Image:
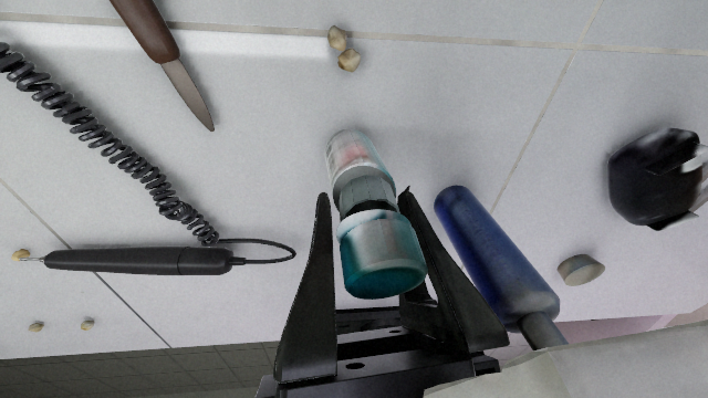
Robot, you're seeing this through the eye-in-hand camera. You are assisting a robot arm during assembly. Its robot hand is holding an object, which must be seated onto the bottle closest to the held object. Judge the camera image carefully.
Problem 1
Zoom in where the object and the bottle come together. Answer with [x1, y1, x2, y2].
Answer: [320, 180, 450, 310]
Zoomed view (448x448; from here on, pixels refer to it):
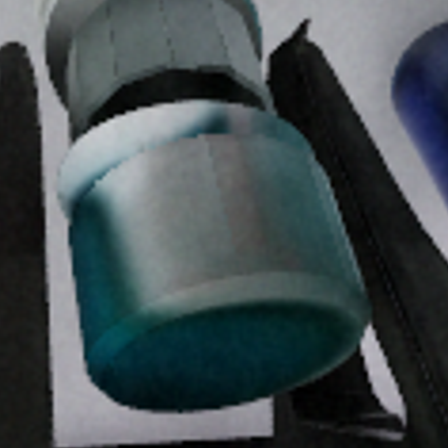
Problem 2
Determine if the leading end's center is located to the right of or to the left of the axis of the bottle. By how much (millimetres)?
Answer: left, 0.3 mm
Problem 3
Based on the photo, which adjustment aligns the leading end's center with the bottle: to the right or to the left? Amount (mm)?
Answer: right, 0.3 mm
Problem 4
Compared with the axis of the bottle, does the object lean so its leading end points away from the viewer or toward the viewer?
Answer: toward
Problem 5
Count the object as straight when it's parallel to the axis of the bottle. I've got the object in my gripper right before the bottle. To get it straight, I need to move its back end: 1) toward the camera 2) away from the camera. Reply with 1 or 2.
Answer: 1
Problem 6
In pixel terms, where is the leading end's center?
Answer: [183, 189]
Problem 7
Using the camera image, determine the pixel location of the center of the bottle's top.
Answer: [177, 145]
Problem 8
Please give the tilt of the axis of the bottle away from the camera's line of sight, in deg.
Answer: 44°
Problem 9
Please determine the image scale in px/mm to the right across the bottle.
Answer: 6.9
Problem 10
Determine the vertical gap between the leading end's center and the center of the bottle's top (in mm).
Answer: 7.9 mm
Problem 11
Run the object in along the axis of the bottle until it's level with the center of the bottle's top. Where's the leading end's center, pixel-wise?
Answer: [175, 150]
